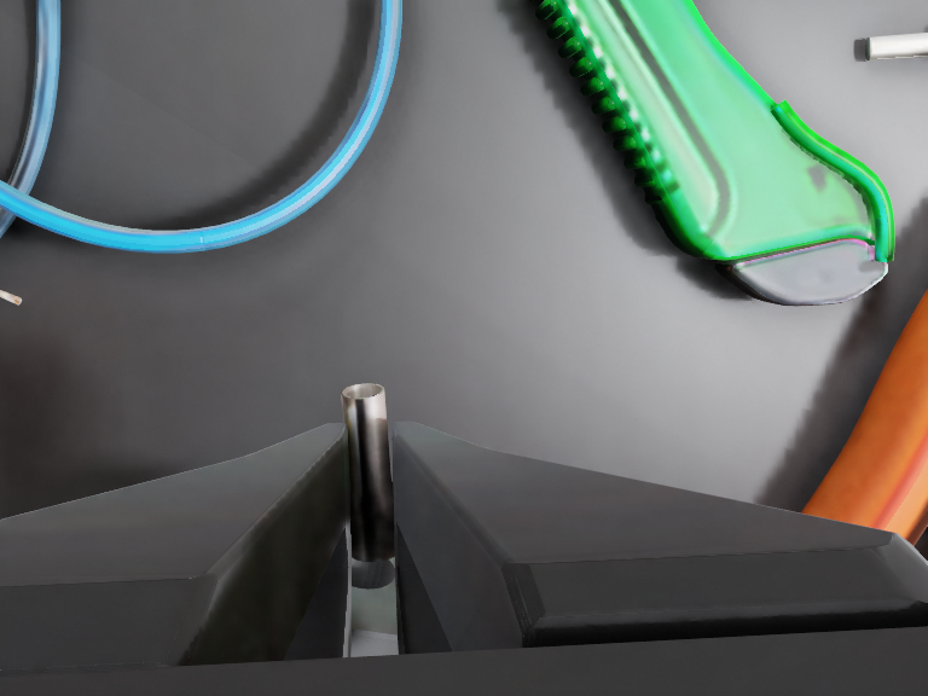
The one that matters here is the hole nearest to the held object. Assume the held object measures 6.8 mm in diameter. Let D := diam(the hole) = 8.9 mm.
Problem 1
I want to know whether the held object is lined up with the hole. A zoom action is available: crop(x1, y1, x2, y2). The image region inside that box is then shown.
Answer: crop(210, 286, 620, 696)
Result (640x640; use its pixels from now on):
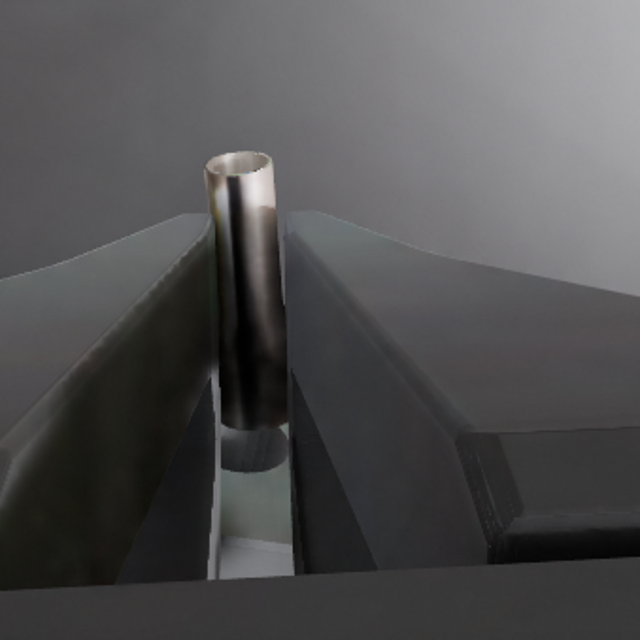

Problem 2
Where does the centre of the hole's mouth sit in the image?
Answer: [237, 440]

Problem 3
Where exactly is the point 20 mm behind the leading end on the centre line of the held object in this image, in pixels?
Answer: [238, 171]

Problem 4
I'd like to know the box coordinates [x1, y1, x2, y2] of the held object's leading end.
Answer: [214, 385, 302, 431]

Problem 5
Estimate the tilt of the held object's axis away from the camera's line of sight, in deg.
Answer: 60°

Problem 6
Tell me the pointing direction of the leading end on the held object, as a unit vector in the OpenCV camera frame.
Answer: [0.04, 0.95, 0.32]

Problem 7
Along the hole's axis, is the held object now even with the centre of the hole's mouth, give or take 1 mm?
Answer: no

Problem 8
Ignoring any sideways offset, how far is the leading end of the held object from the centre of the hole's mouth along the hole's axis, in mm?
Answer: 7.7 mm

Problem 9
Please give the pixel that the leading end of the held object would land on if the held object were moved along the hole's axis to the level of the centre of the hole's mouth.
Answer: [240, 487]

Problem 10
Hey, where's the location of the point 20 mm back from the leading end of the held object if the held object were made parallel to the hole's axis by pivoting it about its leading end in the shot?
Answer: [309, 181]

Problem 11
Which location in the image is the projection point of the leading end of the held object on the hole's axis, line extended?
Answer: [254, 363]

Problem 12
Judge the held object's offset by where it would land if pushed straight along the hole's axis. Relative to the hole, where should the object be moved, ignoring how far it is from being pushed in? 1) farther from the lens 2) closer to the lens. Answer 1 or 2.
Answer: 1

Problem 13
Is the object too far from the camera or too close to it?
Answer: Too close to the camera, by 6.4 mm.

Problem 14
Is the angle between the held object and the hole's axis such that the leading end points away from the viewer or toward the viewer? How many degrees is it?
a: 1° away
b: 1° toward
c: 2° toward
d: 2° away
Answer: c

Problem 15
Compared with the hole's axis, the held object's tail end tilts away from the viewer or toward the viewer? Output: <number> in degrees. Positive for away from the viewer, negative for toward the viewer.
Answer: 2

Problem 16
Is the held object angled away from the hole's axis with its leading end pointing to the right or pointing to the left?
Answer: right

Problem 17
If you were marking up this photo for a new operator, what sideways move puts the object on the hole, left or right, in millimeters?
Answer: Left, 1.1 mm

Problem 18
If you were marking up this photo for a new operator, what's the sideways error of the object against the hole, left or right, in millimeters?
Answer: Right, 1.1 mm
